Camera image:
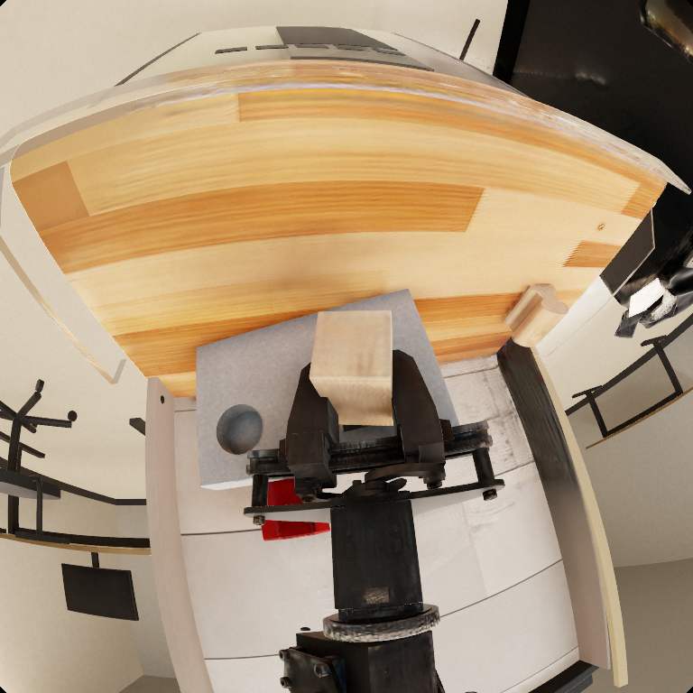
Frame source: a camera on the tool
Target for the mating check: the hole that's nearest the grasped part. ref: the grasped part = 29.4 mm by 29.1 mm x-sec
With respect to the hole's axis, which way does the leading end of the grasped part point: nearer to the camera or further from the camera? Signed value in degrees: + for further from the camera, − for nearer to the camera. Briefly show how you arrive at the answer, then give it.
If it were straight, the grasped part would be seen about 20° from end-on
It's seen about 21° from end-on
Its rear end leans 21 - 20 = 1° further from the camera, so its leading end points nearer to the camera
=> -1

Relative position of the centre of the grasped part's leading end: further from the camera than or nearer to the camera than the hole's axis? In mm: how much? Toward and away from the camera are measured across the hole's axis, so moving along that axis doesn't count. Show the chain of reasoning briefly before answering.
Leading end at (366, 399), hole at (362, 399)
Gap along the axis ≈ 3.1 mm
Pushed straight in, it lands at (367, 400)
Its miss has a component of 3.1 px nearer to the camera
Scale that way ≈ 1.73 px/mm
Offset = 3.1 / 1.73 = 1.8 mm
=> nearer, 1.8 mm

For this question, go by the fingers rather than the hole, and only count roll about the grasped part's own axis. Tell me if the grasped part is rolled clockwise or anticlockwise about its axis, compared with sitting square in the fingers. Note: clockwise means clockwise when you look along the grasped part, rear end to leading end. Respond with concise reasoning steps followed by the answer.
Across its leading end, its midline runs from (339, 398) to (394, 399)
Square in the fingers, that would run from (339, 402) to (393, 395)
So it's rolled about 9° clockwise
=> clockwise

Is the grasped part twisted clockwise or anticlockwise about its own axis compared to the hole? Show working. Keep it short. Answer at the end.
Across its leading end, its midline runs from (339, 398) to (394, 399)
Matched to the hole, that would run from (339, 405) to (393, 392)
So it's rolled about 16° clockwise
=> clockwise

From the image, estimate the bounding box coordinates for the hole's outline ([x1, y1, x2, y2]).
[330, 367, 397, 432]

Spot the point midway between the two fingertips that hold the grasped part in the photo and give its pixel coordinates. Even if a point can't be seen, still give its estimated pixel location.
(359, 369)

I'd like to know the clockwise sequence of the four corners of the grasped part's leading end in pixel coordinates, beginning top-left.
(341, 373), (394, 373), (393, 426), (337, 424)

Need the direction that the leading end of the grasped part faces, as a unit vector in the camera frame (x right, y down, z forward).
[0.14, 0.48, 0.86]
